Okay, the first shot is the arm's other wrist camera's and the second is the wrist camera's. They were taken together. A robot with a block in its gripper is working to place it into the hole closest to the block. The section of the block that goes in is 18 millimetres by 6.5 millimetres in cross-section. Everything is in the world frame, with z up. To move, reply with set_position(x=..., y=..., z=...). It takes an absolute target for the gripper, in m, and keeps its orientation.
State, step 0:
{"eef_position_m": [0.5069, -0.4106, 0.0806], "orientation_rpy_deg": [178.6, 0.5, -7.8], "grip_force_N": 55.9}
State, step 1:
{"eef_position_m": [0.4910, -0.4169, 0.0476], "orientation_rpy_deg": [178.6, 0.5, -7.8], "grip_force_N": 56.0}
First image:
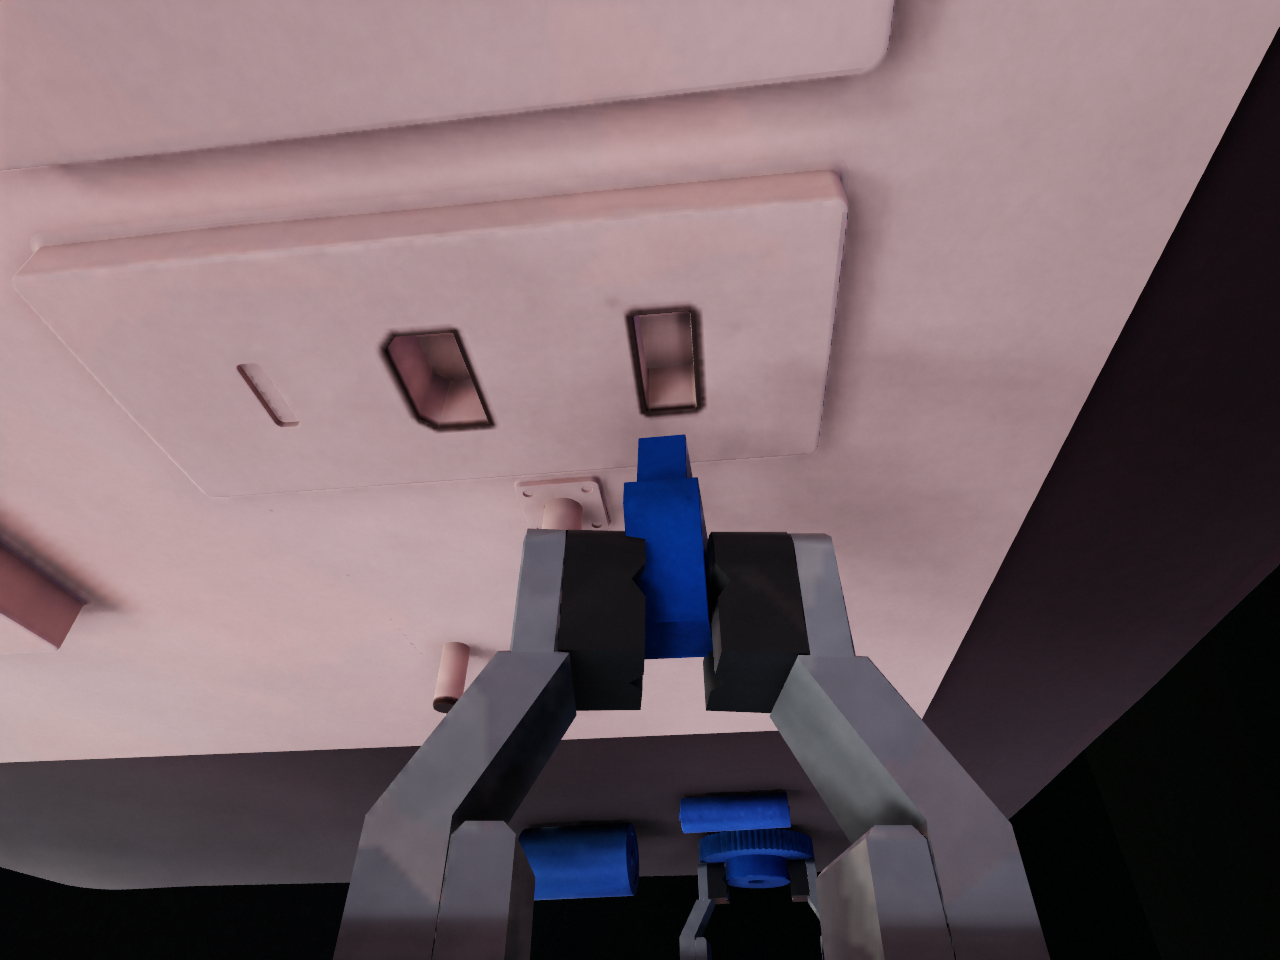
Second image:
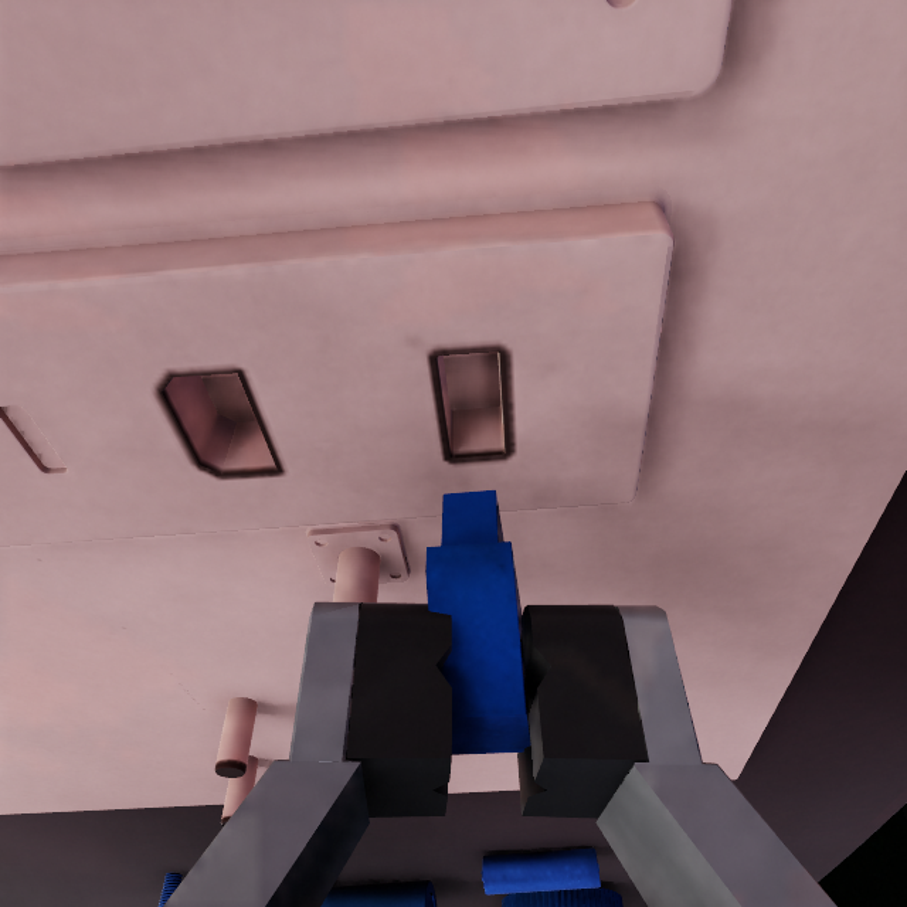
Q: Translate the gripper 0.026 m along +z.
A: set_position(x=0.4910, y=-0.4169, z=0.0736)
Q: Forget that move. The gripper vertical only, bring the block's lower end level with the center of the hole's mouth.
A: set_position(x=0.4910, y=-0.4169, z=0.0272)
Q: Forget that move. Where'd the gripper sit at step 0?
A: [0.5069, -0.4106, 0.0806]
